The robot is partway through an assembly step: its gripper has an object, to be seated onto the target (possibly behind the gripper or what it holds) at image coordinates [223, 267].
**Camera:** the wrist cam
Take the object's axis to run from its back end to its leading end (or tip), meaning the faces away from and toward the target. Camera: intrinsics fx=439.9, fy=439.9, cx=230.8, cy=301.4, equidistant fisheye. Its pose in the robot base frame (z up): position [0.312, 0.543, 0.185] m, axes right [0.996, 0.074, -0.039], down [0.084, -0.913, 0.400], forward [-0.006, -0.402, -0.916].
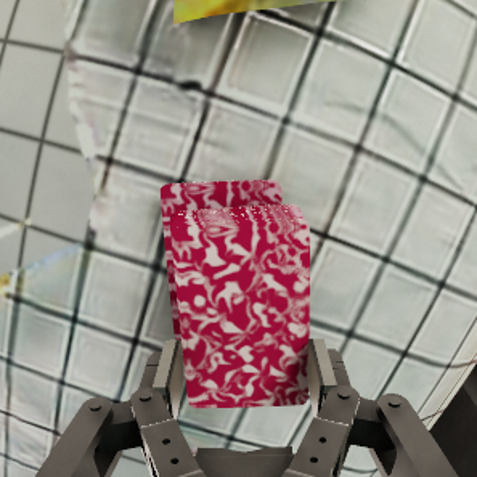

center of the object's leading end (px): (241, 304)
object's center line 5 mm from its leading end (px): (241, 307)
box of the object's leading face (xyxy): [169, 203, 305, 392]
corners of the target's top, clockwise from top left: (158, 184), (279, 178), (281, 342), (175, 345)
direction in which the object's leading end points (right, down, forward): [0.03, -0.28, 0.96]
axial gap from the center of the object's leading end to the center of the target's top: 27.9 mm
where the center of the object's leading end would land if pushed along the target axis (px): (242, 282)
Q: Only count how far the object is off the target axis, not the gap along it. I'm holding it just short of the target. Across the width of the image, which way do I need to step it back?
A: To the left.
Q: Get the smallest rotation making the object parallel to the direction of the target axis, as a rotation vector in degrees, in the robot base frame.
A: [7, 0, 0]
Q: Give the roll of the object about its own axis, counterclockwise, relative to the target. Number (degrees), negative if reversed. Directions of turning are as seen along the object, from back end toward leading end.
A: 1.2
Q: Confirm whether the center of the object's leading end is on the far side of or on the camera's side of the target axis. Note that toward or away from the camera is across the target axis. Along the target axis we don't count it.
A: far side
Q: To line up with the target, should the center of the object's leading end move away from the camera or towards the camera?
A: towards
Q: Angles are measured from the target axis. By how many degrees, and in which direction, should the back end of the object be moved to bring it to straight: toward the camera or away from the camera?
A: 7.3°, away from the camera
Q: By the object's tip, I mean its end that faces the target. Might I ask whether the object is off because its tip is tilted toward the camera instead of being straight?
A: No
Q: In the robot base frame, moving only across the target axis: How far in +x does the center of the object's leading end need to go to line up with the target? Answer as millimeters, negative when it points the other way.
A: -10.3
